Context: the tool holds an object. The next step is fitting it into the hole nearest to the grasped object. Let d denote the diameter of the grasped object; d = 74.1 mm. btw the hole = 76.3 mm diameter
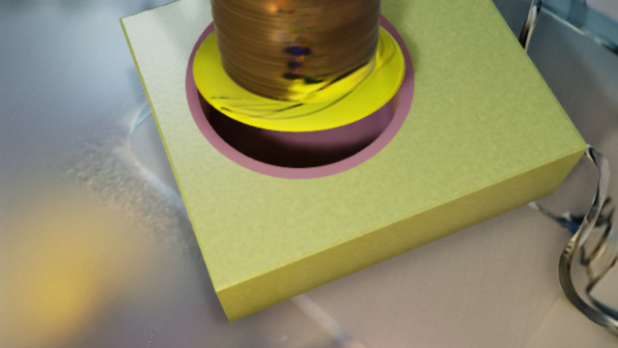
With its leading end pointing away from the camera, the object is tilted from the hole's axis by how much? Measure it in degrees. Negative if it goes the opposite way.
-19.4
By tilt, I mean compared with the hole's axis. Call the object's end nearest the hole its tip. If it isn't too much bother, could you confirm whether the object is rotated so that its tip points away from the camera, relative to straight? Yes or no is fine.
No
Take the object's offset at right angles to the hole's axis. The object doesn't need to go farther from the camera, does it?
Yes, it does.
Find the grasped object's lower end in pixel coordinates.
[298, 63]
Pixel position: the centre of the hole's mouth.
[299, 75]
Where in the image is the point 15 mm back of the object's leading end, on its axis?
[298, 26]
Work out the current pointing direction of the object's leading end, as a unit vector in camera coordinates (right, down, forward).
[0.01, 0.71, 0.71]
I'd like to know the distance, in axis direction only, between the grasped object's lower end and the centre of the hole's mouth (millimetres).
12.6
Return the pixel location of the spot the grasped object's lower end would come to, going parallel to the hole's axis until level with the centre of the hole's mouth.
[299, 82]
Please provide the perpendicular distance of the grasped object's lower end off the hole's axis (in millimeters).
3.2
